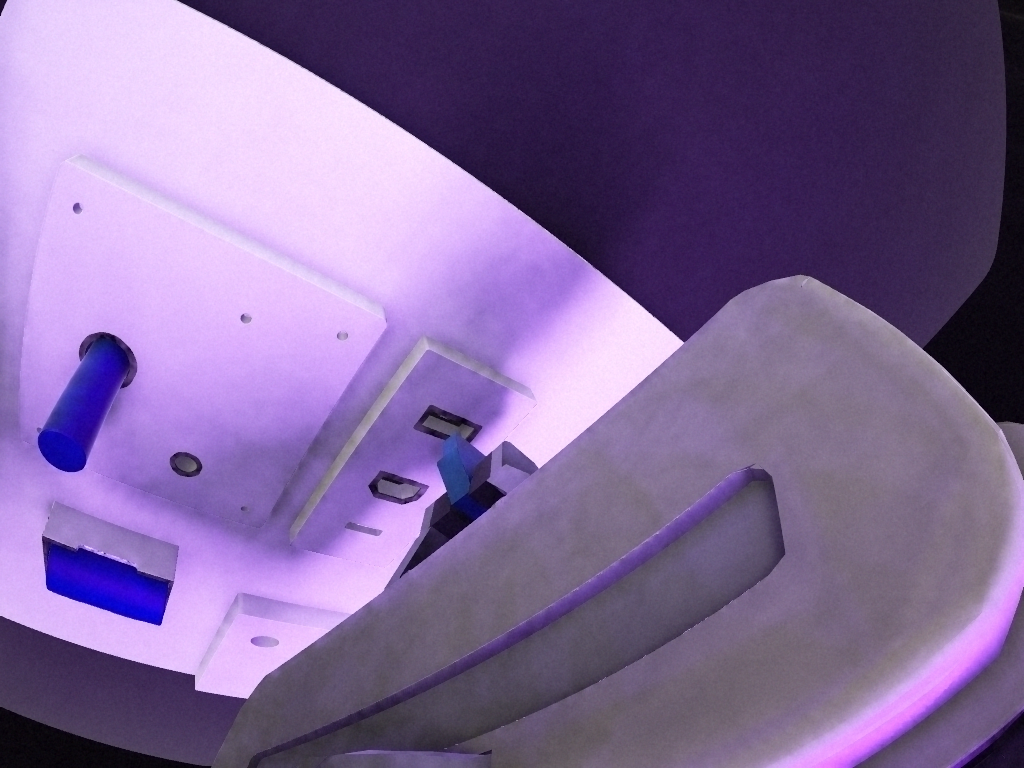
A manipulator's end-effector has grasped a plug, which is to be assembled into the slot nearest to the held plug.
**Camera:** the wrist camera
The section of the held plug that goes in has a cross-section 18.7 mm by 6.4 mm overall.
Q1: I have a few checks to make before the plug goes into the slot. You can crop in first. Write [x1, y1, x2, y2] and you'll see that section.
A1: [370, 400, 520, 550]
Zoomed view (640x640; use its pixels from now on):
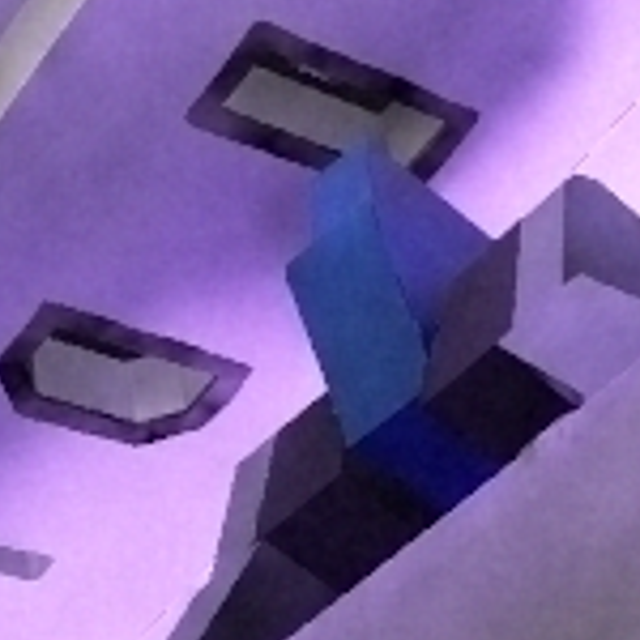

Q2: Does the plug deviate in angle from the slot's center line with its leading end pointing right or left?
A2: right

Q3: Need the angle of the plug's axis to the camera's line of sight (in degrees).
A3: 37.1

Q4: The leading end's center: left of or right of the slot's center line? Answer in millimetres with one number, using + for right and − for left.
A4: 3.9

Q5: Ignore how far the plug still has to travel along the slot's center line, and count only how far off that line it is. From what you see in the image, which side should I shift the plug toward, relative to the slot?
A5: The left

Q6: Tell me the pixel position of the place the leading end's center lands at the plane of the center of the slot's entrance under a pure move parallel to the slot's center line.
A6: (385,123)

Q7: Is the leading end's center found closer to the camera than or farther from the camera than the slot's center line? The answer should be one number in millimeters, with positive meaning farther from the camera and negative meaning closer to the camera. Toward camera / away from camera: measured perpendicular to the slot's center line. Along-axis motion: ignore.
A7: 2.4

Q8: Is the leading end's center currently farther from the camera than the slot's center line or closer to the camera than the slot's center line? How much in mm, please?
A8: 2.4 mm farther

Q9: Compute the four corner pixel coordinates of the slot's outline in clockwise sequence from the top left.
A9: (267,48), (451,123), (401,180), (218,110)

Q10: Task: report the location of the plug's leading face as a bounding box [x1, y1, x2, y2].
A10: [309, 135, 524, 306]

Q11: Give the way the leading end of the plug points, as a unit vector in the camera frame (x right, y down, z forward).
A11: [-0.13, -0.48, 0.87]

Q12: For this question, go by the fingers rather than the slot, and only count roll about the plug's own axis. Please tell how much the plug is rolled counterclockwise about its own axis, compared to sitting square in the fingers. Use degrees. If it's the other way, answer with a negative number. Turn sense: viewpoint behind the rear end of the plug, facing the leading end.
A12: -3.4

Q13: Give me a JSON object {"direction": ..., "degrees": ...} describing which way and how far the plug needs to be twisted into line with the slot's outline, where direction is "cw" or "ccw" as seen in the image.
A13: {"direction": "ccw", "degrees": 10.6}

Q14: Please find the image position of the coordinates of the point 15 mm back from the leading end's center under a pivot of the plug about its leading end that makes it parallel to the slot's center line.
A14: (463,360)

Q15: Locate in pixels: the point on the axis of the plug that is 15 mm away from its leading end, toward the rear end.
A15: (430,342)

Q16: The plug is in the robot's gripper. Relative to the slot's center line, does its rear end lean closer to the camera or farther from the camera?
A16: closer

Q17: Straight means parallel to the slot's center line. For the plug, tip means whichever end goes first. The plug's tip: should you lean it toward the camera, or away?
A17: toward

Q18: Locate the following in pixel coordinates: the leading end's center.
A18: (418,224)

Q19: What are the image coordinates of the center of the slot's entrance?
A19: (336,117)
